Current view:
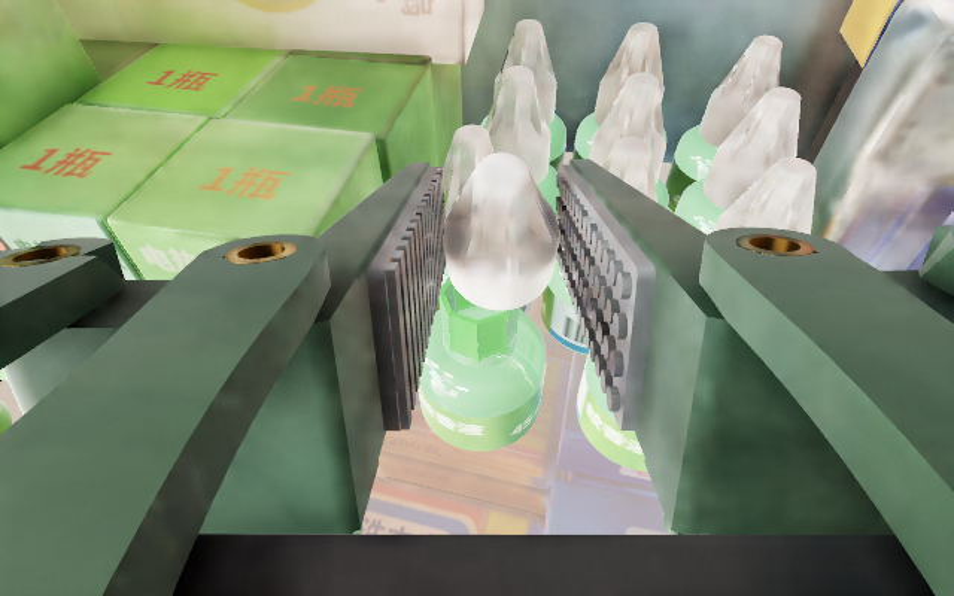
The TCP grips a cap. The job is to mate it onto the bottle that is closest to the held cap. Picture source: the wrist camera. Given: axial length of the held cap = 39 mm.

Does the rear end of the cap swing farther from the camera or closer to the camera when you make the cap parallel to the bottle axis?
Farther

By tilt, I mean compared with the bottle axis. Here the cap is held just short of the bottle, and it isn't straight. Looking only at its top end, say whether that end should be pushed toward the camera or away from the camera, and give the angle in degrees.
Away from the camera, 23°

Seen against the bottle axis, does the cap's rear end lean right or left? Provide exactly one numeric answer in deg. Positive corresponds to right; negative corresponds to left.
-1

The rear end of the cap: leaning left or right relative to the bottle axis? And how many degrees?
Left, 1 deg

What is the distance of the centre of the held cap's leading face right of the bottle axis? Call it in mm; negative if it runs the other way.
5.4

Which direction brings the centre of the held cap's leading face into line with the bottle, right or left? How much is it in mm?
Left, 5.4 mm

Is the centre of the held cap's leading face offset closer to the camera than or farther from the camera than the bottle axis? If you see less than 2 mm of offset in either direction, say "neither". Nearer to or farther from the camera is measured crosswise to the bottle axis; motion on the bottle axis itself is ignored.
neither

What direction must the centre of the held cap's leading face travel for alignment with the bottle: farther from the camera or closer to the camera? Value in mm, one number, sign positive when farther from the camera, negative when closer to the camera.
-0.6
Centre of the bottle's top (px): [479, 293]
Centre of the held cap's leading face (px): [500, 259]
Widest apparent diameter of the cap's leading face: 108 px
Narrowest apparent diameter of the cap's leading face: 99 px
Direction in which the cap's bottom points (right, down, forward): [0.04, 0.33, 0.94]
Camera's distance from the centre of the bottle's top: 14.1 cm
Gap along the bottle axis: 11.9 mm
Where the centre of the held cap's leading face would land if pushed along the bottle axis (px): [499, 291]
